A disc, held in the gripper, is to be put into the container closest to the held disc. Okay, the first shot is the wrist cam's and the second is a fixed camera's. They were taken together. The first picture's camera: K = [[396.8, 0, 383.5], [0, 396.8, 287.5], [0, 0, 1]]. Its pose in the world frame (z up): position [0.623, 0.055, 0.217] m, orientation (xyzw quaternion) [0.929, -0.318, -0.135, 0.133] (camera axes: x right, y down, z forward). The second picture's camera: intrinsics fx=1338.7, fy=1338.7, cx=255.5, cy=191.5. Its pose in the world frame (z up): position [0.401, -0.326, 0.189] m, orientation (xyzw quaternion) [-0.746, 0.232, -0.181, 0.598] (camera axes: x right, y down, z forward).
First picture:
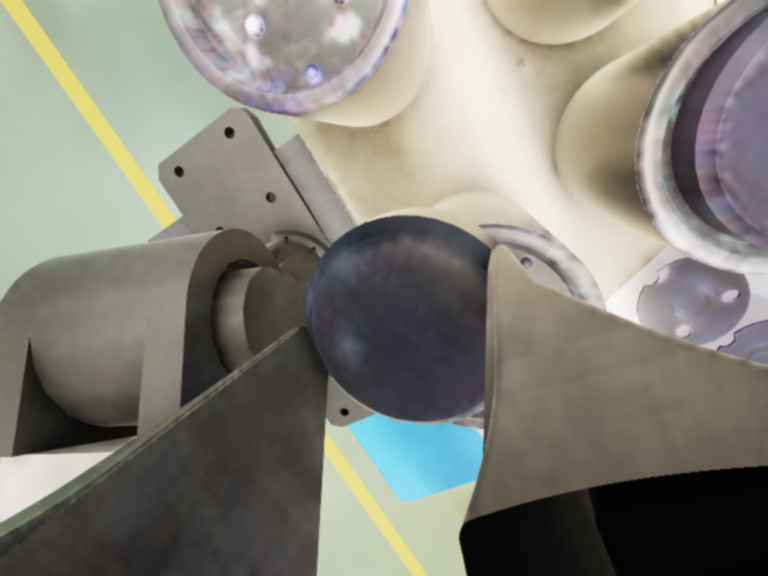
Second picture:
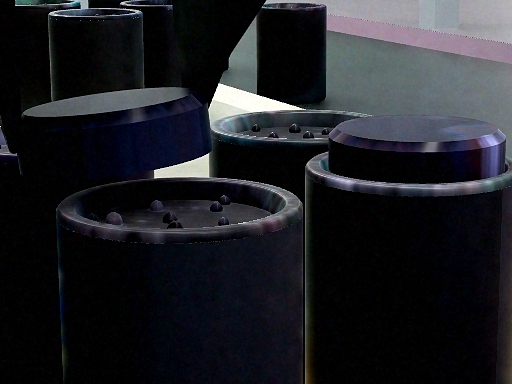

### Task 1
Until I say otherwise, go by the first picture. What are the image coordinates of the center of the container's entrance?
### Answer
(485, 338)
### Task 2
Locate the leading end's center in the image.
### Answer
(418, 308)
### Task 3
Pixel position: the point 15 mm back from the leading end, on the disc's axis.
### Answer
(407, 329)
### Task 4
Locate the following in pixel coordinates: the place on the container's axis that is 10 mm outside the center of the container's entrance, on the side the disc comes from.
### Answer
(488, 353)
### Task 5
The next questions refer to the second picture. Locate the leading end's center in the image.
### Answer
(117, 159)
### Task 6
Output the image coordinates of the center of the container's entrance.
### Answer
(179, 202)
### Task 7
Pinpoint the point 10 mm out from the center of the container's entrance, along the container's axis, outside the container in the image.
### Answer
(179, 168)
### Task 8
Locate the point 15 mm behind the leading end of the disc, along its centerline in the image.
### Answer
(110, 110)
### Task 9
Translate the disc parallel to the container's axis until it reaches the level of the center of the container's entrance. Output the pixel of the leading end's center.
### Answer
(118, 191)
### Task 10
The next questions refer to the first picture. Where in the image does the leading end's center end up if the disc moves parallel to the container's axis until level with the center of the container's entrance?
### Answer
(421, 296)
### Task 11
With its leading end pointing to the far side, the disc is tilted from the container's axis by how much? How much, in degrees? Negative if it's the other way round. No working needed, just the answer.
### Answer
1
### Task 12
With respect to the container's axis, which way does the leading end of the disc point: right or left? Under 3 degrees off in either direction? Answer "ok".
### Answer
Right
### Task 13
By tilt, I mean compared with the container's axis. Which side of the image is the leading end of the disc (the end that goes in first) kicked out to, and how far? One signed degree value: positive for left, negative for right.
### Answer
-6°
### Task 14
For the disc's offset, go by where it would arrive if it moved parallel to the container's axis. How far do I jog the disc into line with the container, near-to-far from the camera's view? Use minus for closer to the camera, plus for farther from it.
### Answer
+14 mm
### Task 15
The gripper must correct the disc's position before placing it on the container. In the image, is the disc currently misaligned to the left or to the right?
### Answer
To the left
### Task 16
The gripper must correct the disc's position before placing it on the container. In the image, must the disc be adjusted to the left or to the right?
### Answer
To the right
